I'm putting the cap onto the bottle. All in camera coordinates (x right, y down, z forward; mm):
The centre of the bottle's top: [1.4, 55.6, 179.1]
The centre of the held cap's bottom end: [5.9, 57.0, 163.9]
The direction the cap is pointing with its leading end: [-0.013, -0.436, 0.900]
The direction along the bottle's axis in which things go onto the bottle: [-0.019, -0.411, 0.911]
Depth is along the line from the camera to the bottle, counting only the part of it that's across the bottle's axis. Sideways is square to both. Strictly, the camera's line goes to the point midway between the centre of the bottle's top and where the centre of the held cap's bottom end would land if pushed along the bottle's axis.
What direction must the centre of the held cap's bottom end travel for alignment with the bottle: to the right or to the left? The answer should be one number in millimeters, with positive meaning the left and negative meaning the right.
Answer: 4

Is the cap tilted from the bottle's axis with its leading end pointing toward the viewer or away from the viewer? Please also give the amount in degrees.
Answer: toward, 1.6°

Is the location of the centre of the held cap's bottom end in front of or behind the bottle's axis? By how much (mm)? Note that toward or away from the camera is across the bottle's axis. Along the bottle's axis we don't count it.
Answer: in front, 5 mm
